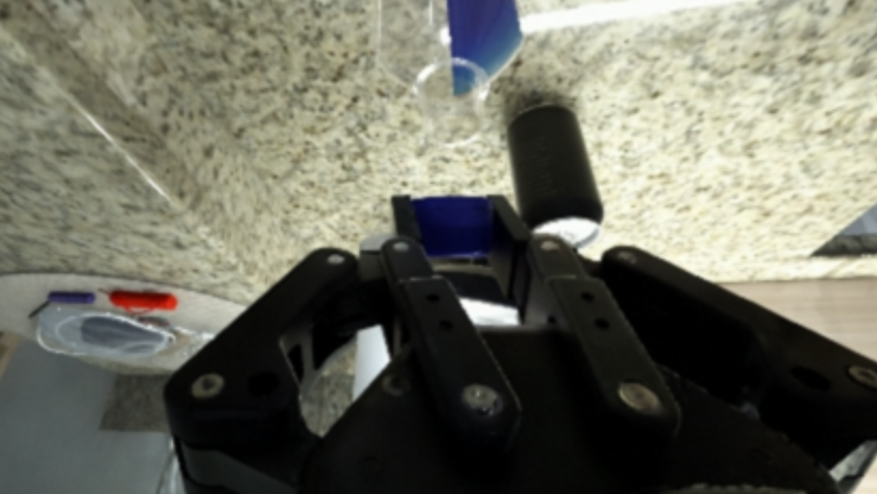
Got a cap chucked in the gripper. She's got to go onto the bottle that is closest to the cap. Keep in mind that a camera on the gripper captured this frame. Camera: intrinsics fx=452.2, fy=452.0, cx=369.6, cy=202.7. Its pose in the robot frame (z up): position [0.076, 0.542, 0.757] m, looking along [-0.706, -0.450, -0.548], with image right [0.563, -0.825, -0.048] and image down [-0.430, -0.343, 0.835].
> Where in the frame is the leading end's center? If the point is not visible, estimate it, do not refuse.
(449, 201)

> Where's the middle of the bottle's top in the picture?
(453, 125)

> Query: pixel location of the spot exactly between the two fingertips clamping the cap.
(444, 217)

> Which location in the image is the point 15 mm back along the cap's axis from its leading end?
(450, 242)

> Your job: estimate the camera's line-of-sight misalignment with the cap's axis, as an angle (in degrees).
83°

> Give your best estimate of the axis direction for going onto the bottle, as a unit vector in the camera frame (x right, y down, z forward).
[0.05, -0.84, 0.55]

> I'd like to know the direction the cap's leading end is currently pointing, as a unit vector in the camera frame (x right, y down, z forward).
[0.00, -0.99, 0.12]

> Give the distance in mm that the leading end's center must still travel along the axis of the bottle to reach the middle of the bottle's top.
38 mm

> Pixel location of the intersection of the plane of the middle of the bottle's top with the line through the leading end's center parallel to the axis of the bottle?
(444, 123)

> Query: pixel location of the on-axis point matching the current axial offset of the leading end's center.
(458, 203)

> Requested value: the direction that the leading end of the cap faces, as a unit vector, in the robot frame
[0.34, 0.29, -0.90]

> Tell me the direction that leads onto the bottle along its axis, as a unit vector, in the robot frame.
[0.00, 0.00, -1.00]

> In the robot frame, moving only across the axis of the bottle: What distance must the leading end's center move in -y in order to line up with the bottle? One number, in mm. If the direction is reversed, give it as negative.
+4

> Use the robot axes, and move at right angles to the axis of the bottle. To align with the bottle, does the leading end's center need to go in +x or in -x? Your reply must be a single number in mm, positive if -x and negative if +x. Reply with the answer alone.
-1

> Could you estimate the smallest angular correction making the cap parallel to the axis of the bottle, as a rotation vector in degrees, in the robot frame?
[-17, 20, 0]

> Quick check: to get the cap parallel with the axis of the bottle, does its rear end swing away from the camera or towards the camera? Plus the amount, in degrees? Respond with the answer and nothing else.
Towards, 26°

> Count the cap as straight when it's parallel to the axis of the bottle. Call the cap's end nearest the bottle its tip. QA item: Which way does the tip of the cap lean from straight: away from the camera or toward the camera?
The tip leans 26° toward the camera.
